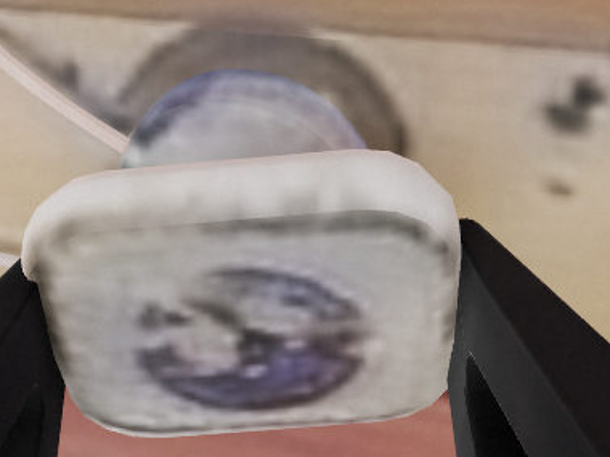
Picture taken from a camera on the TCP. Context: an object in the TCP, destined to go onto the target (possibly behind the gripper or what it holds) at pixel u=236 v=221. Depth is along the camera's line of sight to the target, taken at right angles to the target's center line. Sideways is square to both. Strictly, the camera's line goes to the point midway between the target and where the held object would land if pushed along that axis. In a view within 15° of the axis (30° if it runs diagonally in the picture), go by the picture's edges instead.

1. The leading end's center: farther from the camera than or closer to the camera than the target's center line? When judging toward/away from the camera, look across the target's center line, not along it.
Closer
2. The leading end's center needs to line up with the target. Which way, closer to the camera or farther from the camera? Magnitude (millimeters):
Farther, 5.6 mm
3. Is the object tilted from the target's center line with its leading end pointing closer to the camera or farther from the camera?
Closer
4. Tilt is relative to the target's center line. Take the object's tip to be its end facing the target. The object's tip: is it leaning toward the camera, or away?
toward
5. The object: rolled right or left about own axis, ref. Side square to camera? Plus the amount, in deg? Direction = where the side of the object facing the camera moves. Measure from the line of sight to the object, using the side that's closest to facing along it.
Left, 7 deg
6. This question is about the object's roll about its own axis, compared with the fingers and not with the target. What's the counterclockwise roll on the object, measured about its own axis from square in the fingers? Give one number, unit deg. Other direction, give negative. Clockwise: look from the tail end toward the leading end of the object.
6
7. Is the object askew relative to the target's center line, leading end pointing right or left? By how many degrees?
Left, 18 deg
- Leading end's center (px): (251, 263)
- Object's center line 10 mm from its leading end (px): (250, 337)
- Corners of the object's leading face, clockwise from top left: (27, 168), (436, 132), (439, 344), (101, 370)
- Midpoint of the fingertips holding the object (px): (253, 273)
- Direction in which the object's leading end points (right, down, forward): [-0.02, -0.60, 0.80]
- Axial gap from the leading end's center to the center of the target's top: 12.9 mm
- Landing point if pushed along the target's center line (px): (278, 202)
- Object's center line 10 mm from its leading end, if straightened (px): (226, 321)
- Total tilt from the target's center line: 19 deg
